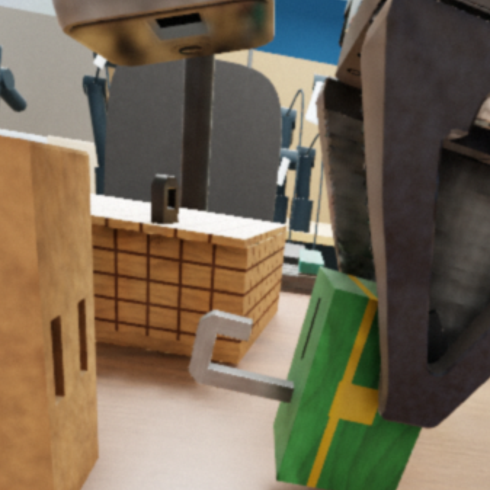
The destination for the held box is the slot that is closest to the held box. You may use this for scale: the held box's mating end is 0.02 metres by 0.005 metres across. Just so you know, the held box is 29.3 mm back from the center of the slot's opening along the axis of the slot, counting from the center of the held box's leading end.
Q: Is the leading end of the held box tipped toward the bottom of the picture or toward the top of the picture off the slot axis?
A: Up

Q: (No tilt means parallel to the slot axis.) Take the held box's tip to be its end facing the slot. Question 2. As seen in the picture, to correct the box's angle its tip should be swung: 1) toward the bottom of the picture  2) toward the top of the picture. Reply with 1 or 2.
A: 1

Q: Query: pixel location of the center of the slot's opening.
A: (82, 338)

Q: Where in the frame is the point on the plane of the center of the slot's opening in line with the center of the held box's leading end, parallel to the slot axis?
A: (75, 333)

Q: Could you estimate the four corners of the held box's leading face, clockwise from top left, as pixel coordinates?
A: (201, 311), (189, 369), (186, 376), (199, 316)

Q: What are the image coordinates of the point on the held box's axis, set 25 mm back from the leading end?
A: (284, 365)

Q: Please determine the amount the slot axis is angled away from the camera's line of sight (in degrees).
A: 73

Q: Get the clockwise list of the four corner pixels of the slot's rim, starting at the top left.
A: (77, 302), (84, 297), (87, 370), (80, 378)

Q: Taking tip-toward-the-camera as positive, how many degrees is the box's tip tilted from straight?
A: 2 degrees

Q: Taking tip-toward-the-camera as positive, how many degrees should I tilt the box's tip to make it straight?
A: -2 degrees

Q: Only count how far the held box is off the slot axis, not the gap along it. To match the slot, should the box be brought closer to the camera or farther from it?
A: Farther

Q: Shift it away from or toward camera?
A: Away

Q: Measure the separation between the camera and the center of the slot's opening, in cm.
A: 14.1 cm

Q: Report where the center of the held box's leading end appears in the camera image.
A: (194, 344)
